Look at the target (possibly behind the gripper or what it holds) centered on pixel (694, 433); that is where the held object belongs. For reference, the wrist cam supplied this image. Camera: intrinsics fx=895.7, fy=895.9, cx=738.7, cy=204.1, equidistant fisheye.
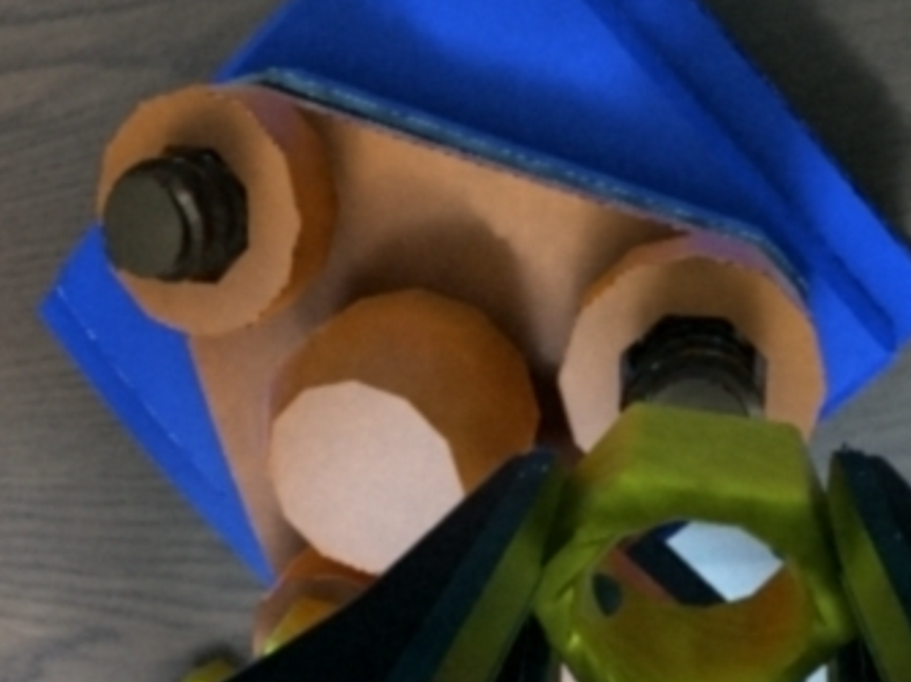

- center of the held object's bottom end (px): (695,527)
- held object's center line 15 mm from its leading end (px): (692,611)
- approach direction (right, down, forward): [-0.05, -0.13, 0.99]
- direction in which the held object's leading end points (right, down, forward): [-0.03, -0.23, 0.97]
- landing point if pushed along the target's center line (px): (693,433)
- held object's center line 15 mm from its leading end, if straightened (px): (696,599)
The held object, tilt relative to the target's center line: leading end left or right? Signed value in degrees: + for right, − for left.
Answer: 1.6
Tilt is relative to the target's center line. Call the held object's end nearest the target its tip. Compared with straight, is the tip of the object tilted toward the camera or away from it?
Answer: The tip is tilted 5.5° toward the camera.
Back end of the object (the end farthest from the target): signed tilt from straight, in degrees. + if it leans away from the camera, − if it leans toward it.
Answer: 5.5°
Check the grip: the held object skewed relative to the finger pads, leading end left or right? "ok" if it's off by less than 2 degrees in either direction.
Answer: ok
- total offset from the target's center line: 0.2 mm
